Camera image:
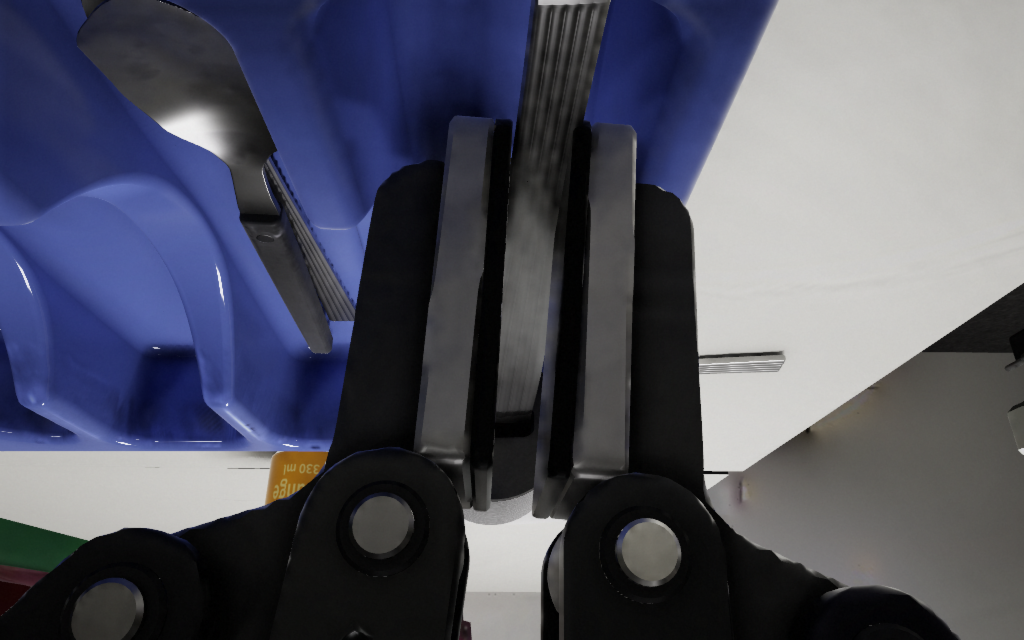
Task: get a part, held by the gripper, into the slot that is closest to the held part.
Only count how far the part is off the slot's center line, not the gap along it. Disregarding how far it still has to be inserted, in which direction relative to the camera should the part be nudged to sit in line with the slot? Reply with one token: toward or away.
toward

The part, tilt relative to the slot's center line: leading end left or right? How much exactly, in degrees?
left, 1.2°

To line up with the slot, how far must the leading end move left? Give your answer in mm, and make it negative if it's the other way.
1.8

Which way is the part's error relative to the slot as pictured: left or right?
Right

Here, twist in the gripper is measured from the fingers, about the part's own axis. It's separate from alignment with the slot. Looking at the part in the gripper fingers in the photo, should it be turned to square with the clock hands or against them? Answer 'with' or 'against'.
with

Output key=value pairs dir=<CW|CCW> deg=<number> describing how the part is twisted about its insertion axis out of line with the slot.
dir=CCW deg=7.2

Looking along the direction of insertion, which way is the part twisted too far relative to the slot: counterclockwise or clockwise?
counterclockwise

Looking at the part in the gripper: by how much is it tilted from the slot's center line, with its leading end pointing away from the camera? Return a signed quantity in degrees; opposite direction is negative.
-1.1

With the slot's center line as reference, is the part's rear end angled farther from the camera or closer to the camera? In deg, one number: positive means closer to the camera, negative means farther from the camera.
-1.1

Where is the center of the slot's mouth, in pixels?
(493, 423)

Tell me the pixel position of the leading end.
(501, 415)

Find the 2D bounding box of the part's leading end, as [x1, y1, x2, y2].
[470, 409, 531, 420]

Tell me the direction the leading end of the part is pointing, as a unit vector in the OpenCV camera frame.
[-0.06, 0.44, 0.90]

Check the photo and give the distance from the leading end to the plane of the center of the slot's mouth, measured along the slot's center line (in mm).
1.2 mm

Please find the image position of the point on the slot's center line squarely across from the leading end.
(493, 422)

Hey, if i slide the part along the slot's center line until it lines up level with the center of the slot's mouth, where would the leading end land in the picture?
(501, 416)

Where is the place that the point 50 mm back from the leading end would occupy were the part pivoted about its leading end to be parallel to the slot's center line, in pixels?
(508, 325)
